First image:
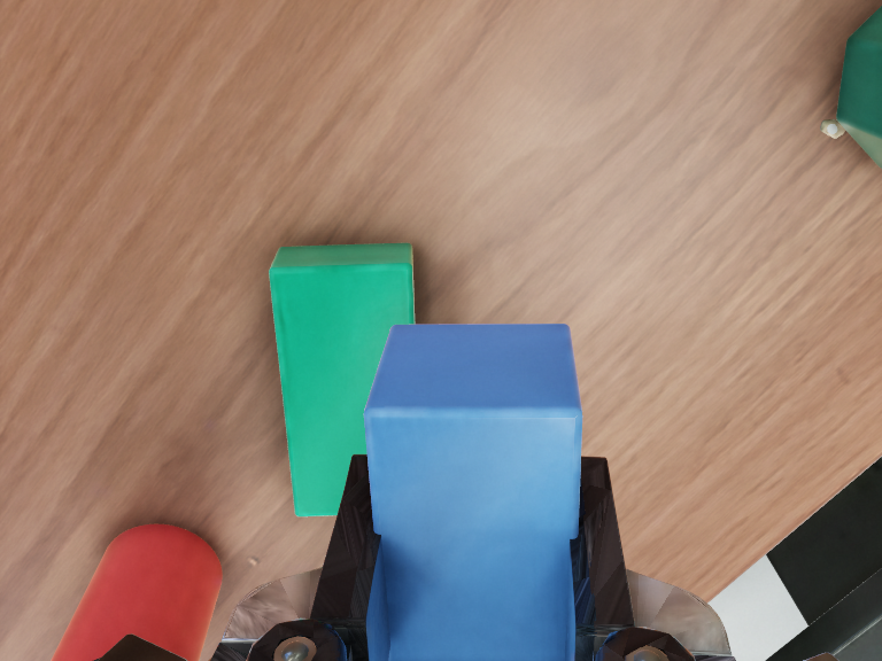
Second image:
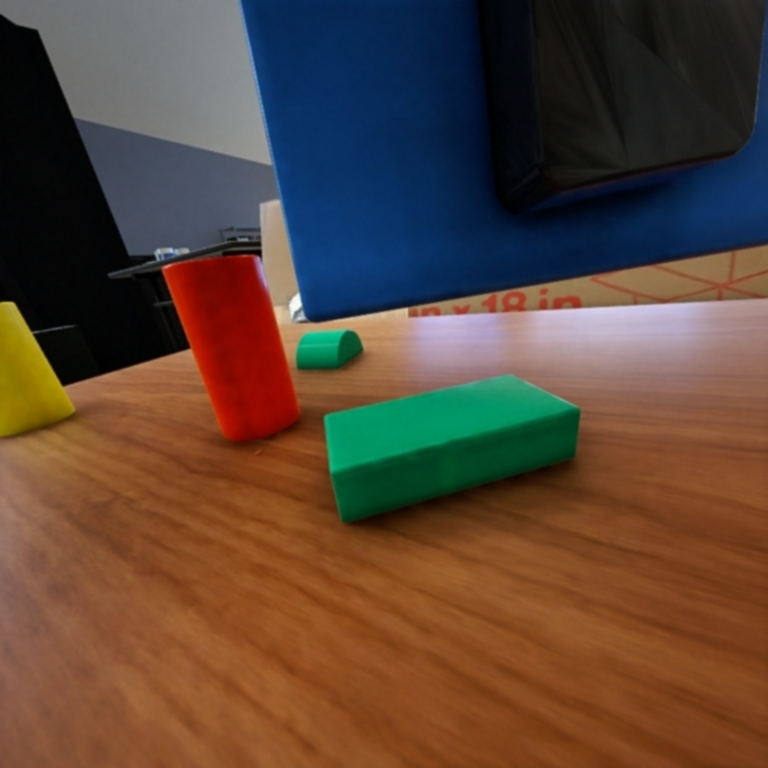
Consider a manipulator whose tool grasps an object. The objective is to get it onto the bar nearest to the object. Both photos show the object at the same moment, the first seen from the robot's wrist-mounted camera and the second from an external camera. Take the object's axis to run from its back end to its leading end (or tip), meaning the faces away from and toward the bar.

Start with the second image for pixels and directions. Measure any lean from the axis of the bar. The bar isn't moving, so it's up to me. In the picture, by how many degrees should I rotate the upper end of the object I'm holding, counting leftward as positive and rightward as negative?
-3°
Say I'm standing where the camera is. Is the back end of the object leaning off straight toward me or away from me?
Away
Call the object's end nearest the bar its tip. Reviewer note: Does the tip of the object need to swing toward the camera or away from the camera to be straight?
The tip needs to swing 6° away from the camera.
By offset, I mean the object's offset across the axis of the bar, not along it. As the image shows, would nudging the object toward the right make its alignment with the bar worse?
Yes
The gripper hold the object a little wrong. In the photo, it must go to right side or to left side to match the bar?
Left side
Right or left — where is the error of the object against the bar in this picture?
Right
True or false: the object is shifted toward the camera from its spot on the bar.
True
